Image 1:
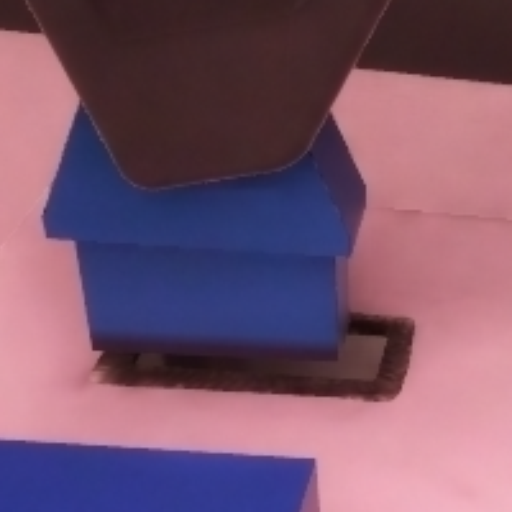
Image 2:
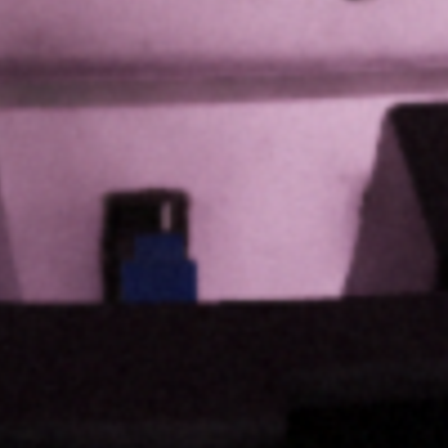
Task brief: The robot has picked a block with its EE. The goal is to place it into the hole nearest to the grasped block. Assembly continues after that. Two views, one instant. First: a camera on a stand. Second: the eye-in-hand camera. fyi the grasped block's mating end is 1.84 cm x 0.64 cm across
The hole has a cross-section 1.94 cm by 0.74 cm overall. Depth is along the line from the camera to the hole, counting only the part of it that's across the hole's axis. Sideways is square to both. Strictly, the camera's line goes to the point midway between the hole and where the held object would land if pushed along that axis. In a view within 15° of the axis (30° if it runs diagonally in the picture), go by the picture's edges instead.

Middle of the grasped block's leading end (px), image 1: [226, 335]
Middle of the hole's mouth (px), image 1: [265, 346]
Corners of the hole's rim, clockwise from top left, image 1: [156, 312], [390, 329], [376, 381], [128, 364]
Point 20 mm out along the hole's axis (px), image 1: [243, 132]
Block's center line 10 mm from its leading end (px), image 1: [216, 225]
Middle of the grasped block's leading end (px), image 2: [160, 288]
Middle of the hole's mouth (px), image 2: [144, 265]
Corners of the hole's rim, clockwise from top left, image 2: [117, 204], [172, 202], [170, 322], [117, 324]
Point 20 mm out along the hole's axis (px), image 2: [159, 344]
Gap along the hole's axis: 2 mm
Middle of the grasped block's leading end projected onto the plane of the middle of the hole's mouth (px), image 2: [159, 279]
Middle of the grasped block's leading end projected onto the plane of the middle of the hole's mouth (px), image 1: [229, 358]
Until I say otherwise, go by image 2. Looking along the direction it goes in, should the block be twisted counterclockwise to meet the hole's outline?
No.
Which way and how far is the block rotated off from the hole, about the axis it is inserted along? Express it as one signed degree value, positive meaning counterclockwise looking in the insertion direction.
+3°
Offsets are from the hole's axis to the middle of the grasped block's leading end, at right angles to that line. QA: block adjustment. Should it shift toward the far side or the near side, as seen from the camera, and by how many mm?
Near side, 3 mm
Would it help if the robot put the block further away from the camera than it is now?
No
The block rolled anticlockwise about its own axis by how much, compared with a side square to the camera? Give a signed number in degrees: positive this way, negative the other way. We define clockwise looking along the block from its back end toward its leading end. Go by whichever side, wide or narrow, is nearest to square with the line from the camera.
1
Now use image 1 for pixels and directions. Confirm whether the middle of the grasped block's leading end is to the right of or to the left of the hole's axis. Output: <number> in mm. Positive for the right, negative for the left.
-3
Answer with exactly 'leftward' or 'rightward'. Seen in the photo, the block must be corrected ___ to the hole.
rightward
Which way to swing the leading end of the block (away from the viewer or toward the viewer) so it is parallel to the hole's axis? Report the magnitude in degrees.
5 degrees away
